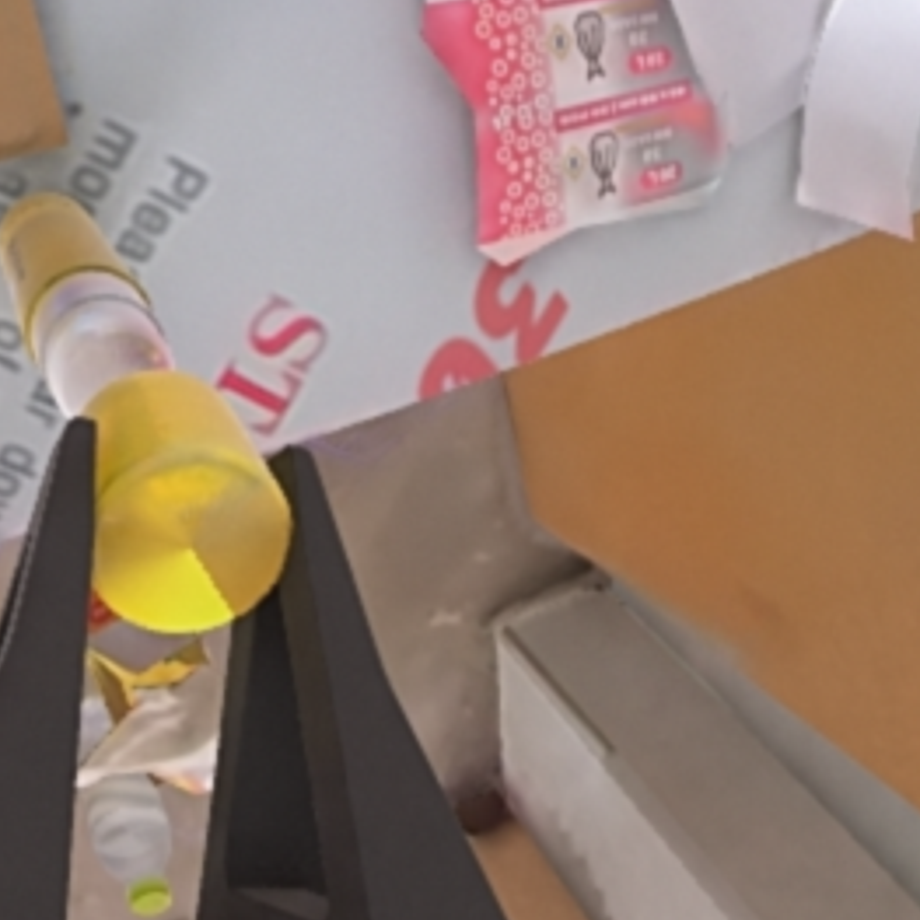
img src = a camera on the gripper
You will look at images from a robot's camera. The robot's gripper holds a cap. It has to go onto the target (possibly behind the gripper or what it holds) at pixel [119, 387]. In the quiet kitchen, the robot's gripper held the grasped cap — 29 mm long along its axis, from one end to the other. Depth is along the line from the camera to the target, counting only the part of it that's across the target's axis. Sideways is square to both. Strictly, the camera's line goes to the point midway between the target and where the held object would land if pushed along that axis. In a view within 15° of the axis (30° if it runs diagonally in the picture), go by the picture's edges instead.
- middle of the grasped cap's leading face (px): (155, 452)
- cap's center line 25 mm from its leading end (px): (185, 532)
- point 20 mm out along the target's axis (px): (146, 440)
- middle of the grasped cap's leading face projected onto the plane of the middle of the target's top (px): (131, 405)
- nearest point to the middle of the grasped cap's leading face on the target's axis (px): (142, 433)
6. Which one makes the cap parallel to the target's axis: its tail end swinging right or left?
right
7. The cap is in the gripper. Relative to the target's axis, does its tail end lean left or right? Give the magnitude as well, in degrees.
left, 3°
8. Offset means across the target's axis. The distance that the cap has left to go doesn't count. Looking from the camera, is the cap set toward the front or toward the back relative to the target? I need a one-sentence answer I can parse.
It is set toward the back.
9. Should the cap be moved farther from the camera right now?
No
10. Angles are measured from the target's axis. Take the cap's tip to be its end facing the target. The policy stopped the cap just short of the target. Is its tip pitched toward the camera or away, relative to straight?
Its tip is pitched away from the camera.
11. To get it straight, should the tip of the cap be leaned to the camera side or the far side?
Lean it 4° to the camera side.
